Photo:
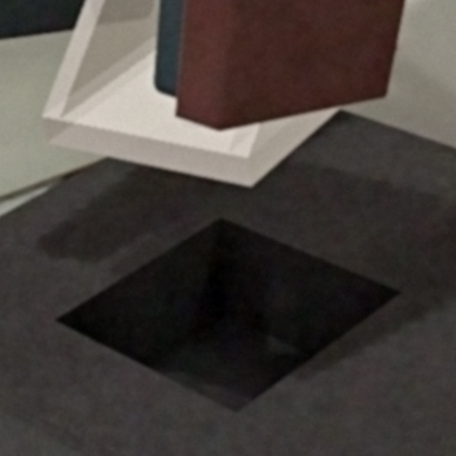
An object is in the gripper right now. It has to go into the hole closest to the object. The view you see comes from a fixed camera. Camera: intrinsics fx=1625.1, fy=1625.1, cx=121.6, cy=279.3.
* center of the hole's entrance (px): x=228, y=306
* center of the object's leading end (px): x=215, y=107
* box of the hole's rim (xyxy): [54, 217, 402, 412]
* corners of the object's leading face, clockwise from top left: x=46, y=143, x=185, y=41, x=380, y=72, x=251, y=186
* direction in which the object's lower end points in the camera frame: [0.14, 0.84, 0.52]
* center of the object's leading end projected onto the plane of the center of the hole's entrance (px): x=222, y=265
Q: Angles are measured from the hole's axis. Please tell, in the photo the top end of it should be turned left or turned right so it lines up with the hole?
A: right
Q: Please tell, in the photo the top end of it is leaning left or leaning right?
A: left
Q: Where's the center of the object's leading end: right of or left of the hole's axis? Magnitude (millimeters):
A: 0.3 mm left
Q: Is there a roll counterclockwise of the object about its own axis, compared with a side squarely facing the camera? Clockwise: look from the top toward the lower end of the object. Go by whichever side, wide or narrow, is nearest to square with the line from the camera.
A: no
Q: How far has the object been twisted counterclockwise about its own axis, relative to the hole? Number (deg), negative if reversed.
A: 8.9
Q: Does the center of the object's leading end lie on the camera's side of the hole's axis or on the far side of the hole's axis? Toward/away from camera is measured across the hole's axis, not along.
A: far side
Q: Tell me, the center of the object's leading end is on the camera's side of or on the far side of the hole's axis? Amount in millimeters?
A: 6.8 mm to the far side
